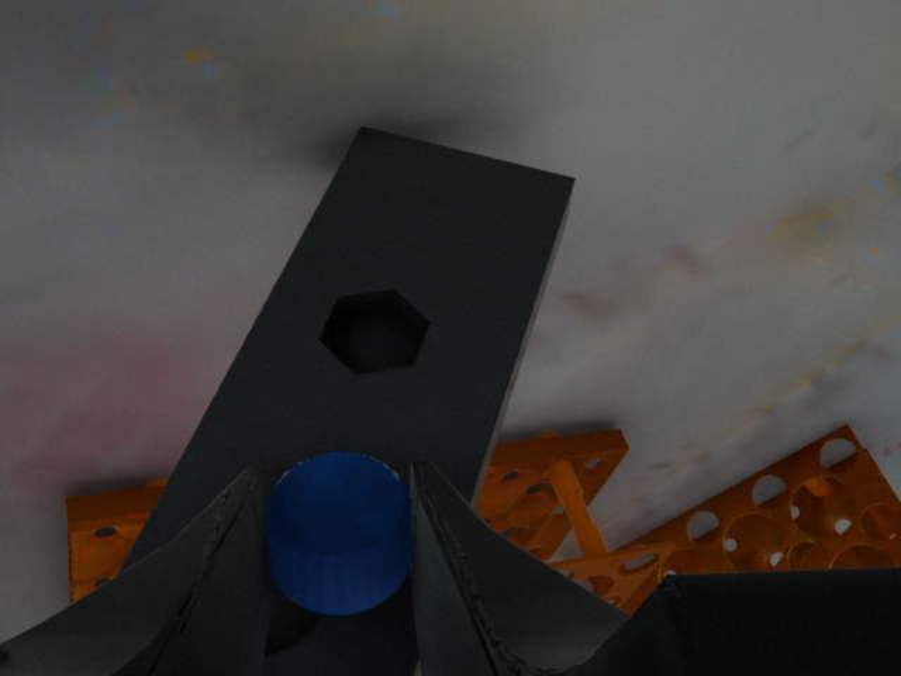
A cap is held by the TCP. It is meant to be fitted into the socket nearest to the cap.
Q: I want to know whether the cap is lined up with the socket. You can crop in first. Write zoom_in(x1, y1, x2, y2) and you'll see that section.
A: zoom_in(100, 146, 630, 676)
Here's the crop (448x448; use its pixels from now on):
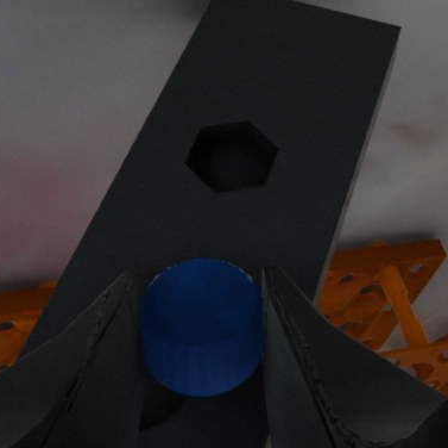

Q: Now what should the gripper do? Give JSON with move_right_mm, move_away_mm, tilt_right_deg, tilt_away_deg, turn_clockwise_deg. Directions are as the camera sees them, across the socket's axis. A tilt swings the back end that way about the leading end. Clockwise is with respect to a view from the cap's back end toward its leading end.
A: {"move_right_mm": -13.7, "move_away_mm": 7.4, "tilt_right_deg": -2, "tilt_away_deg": -11, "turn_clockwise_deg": 0}
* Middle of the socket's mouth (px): (135, 373)
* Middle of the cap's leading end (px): (204, 343)
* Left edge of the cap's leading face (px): (144, 356)
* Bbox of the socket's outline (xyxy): [76, 320, 193, 431]
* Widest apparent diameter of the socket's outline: 120 px
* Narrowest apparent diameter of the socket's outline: 107 px
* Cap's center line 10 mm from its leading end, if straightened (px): (201, 318)
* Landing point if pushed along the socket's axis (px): (208, 391)
